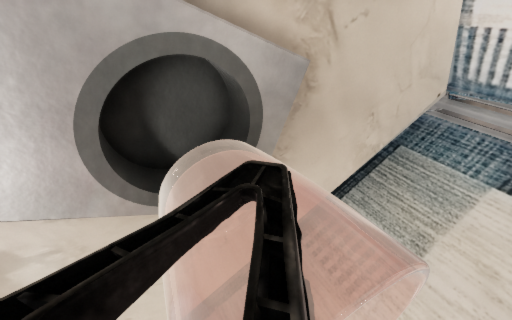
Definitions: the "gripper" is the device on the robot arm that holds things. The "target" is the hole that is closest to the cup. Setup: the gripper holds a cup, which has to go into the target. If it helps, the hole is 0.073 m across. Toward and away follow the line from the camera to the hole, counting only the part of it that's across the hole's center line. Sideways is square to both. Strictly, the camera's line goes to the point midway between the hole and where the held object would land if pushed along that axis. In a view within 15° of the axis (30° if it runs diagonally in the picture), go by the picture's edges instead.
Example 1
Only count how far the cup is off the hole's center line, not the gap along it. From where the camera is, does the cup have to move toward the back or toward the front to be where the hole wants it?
front
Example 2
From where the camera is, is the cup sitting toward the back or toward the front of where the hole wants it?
back
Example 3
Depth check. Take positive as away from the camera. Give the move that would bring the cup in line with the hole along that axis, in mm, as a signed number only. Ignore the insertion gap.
-33
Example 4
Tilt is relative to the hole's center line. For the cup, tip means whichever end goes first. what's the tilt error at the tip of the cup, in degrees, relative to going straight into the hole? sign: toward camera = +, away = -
+2°
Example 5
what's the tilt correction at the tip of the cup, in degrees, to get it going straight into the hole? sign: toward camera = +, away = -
-2°
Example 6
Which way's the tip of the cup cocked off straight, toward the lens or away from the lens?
Toward
